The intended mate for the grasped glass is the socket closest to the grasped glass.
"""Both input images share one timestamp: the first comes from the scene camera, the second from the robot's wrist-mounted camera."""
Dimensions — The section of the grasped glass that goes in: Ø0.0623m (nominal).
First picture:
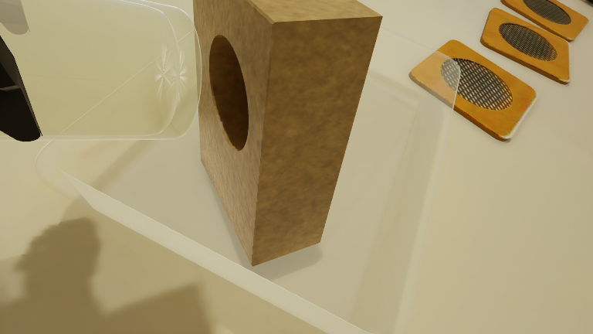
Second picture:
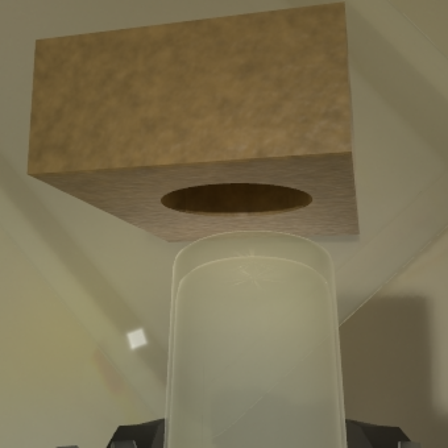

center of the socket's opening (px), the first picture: (226, 95)
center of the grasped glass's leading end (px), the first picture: (180, 76)
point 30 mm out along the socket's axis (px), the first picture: (174, 102)
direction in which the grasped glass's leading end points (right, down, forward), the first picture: [0.80, -0.05, 0.60]
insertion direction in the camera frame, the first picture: [0.88, -0.22, 0.43]
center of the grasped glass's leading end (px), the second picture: (252, 259)
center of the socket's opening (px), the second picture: (236, 202)
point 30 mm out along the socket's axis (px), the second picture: (236, 270)
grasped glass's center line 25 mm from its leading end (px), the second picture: (253, 321)
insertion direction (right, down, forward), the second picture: [0.00, -0.98, 0.21]
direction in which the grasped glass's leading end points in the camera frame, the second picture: [0.01, -0.90, 0.44]
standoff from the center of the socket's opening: 28.2 mm
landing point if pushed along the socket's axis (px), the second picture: (252, 189)
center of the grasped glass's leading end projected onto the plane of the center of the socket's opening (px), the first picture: (234, 70)
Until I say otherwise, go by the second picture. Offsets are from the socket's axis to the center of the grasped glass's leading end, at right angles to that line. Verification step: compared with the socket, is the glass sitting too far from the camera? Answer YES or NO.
NO
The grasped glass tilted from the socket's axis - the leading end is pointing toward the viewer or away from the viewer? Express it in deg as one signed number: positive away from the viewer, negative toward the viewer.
14
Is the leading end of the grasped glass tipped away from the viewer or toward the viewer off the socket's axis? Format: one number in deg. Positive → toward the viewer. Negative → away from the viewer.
-14
